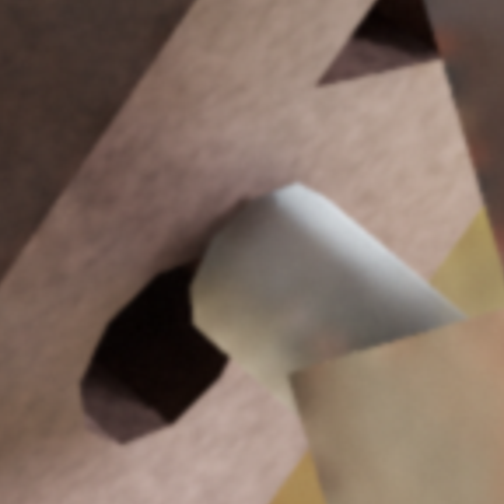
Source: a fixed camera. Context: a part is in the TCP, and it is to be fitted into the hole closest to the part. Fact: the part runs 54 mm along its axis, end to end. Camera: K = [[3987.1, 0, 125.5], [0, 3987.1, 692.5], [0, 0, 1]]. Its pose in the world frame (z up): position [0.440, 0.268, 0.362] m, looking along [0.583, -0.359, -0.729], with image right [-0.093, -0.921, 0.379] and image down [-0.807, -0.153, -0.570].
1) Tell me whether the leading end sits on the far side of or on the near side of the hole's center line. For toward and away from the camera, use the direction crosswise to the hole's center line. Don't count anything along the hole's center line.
far side
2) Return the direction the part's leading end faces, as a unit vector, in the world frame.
[0.84, 0.48, -0.26]
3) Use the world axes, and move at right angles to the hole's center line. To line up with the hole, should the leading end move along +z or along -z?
-z
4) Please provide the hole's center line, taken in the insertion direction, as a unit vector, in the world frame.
[0.82, 0.49, -0.28]
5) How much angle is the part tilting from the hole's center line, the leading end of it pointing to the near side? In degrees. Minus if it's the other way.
0
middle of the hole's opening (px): (165, 351)
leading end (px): (260, 261)
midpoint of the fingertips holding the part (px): (472, 440)
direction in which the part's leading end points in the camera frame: [-0.62, -0.60, 0.51]
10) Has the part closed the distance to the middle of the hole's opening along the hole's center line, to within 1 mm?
yes
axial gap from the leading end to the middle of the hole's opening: 1 mm
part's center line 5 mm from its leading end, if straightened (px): (309, 301)
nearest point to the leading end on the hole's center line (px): (172, 356)
